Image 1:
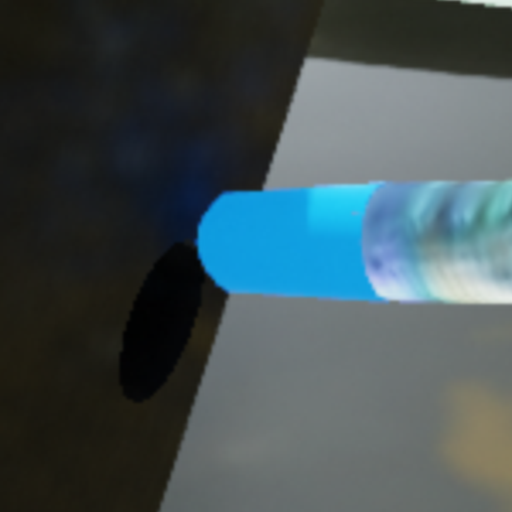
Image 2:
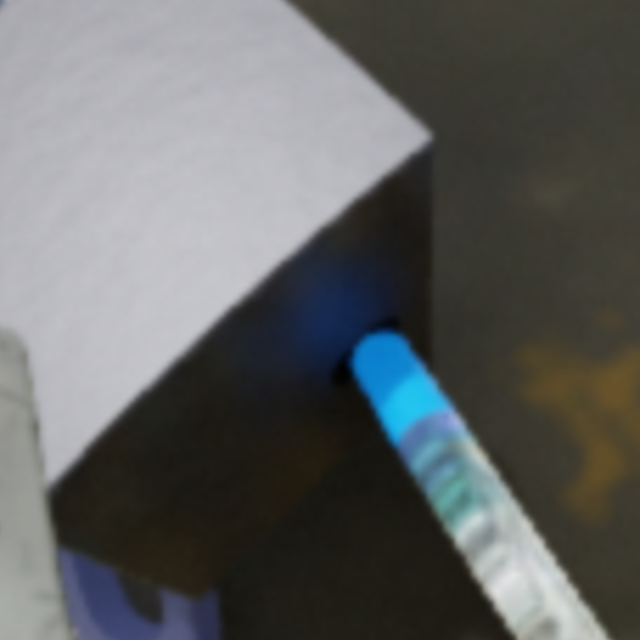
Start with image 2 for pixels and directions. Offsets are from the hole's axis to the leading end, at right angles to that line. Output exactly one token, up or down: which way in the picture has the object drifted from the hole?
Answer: up

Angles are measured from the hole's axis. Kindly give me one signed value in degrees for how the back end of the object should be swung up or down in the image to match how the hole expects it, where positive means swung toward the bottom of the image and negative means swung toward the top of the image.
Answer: -10°

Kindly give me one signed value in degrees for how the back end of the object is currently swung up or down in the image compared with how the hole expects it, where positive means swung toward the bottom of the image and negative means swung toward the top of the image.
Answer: +10°

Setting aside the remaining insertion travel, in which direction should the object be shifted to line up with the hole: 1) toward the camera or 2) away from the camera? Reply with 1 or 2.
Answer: 2

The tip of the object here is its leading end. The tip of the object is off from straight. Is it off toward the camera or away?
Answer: away

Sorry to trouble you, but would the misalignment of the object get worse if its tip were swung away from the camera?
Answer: Yes

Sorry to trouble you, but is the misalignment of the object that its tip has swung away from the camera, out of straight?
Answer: Yes
